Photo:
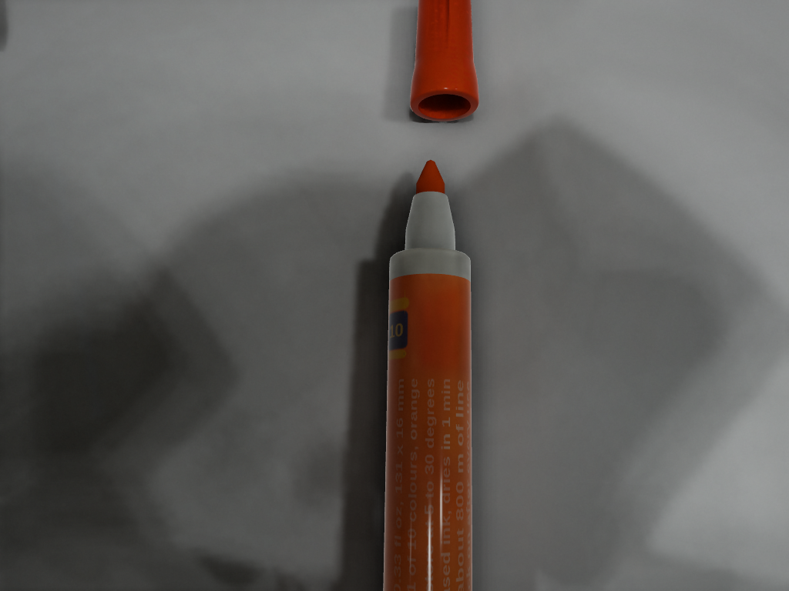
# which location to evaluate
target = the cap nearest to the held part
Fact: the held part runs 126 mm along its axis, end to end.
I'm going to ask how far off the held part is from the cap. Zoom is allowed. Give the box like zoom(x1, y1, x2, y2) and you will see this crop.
zoom(270, 30, 570, 330)
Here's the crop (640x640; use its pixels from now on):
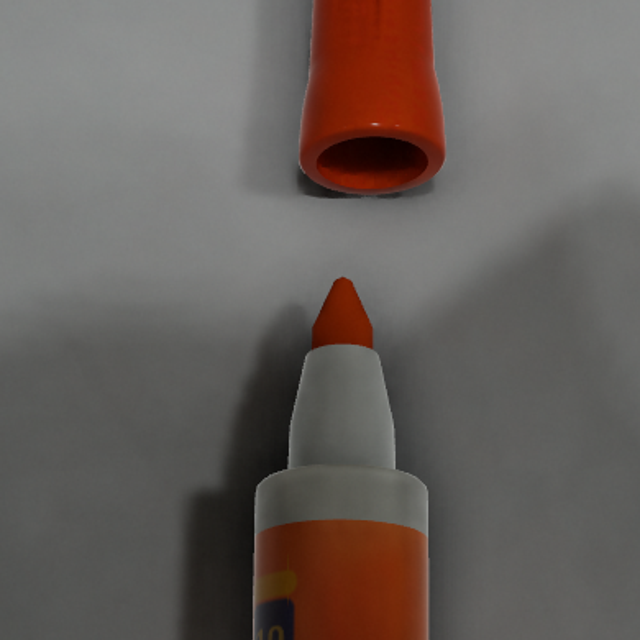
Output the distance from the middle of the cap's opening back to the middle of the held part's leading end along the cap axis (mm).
12 mm
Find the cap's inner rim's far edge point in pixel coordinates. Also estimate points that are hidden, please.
(371, 188)
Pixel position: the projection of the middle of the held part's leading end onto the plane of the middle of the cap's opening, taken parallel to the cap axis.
(343, 163)
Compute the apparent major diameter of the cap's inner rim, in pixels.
112 px
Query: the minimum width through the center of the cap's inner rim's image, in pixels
52 px
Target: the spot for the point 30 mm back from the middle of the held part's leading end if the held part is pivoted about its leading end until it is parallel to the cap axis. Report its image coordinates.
(340, 576)
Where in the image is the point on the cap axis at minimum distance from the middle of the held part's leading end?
(371, 276)
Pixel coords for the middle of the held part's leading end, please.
(342, 276)
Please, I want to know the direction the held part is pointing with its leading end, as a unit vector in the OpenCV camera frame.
[0.02, -0.98, 0.22]
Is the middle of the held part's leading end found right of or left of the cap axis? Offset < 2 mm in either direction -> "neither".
Left
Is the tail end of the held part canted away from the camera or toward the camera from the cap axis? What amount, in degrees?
Toward, 3.5°
